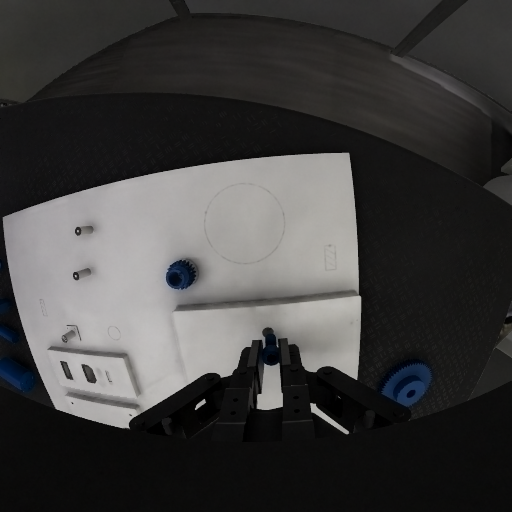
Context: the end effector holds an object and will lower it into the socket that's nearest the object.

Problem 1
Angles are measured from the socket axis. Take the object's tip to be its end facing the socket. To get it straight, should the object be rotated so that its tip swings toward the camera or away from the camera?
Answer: Away from the camera

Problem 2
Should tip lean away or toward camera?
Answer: away

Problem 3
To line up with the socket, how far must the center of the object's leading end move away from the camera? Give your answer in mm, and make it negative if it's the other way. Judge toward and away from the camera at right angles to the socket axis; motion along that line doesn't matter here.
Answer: -4

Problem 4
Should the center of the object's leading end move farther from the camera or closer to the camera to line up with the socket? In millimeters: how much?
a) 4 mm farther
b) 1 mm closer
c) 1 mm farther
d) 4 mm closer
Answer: d

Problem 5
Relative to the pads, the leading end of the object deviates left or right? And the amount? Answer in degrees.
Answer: 1.8 deg left

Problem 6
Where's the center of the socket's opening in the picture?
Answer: [268, 332]

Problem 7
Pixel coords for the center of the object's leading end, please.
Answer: [270, 337]

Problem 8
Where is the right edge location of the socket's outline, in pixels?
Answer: [274, 332]

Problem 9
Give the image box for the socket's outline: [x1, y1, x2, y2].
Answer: [262, 327, 273, 337]

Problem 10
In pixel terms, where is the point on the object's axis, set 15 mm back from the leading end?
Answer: [270, 347]

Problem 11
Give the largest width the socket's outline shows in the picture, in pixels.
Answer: 12

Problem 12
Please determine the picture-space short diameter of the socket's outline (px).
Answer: 10

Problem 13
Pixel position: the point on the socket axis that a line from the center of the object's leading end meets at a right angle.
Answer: [268, 333]

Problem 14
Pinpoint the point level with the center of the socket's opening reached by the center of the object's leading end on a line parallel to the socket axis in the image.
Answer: [270, 337]
